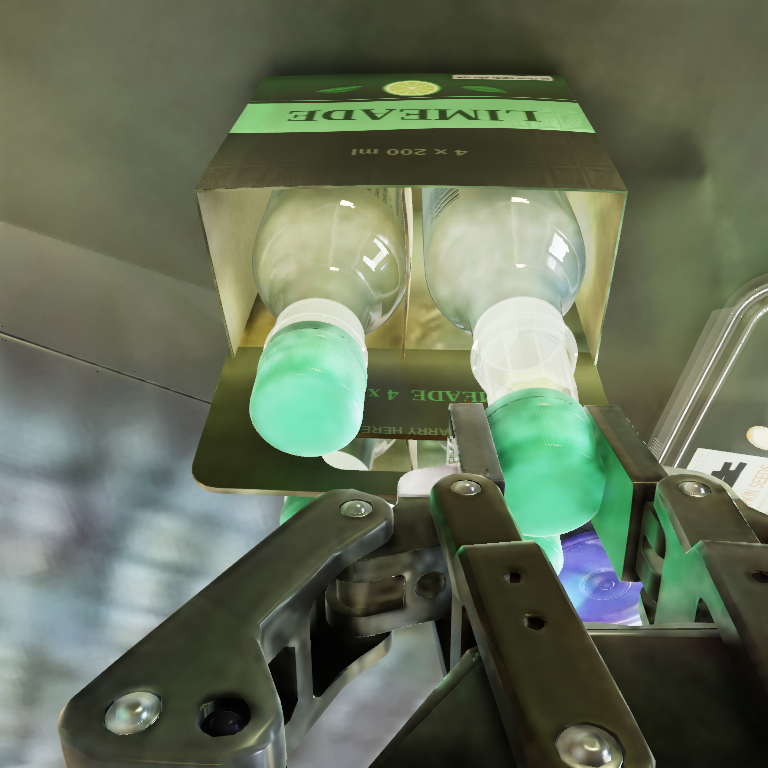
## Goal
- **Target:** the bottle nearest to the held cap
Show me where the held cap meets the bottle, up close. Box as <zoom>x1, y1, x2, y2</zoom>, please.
<zoom>410, 330, 630, 550</zoom>
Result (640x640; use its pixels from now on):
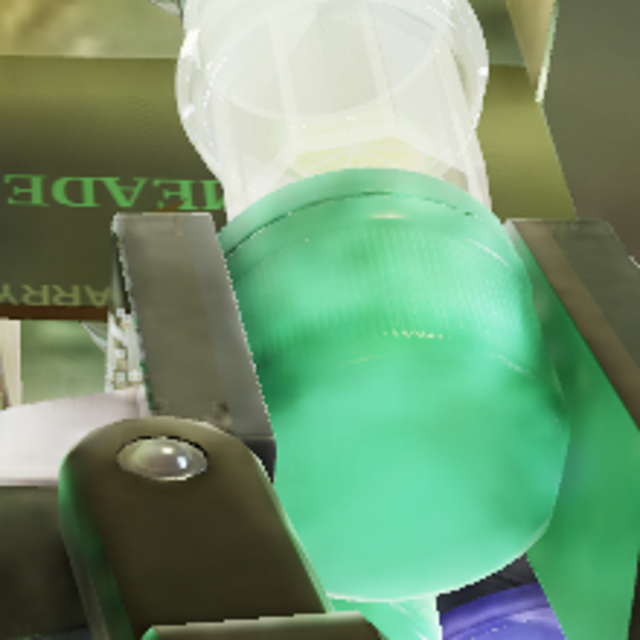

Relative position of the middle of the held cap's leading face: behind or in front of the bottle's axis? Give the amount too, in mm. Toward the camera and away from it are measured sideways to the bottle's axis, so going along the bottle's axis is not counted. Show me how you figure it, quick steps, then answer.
Leading end at x=353, y=295, bottle at x=361, y=229
Gap along the axis ≈ 2.1 mm
Pushed straight on, it lands at x=350, y=278
Its miss has a component of 45.5 px away from the viewer
Scale that way ≈ 9.76 px/mm
Offset = 45.5 / 9.76 = 4.7 mm
Answer: behind, 4.7 mm

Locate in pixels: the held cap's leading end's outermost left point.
x=192, y=327

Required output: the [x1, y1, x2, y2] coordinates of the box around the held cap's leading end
[190, 165, 519, 415]

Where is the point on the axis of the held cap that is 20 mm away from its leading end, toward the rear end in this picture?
x=395, y=479

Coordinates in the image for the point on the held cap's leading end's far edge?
x=377, y=412

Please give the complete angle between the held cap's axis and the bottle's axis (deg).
1 degree
